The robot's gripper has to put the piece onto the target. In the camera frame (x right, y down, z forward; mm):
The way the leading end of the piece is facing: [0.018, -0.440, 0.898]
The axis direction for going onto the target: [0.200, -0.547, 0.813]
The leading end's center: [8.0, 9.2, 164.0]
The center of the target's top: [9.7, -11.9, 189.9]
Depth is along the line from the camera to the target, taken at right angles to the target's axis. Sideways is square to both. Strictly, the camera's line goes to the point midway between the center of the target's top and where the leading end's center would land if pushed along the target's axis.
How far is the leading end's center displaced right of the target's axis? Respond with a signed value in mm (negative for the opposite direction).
5.5
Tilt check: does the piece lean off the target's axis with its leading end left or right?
left
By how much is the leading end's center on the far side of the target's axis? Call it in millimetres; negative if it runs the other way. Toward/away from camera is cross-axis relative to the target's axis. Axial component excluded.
1.9
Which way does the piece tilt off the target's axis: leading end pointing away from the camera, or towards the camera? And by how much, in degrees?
away, 10°
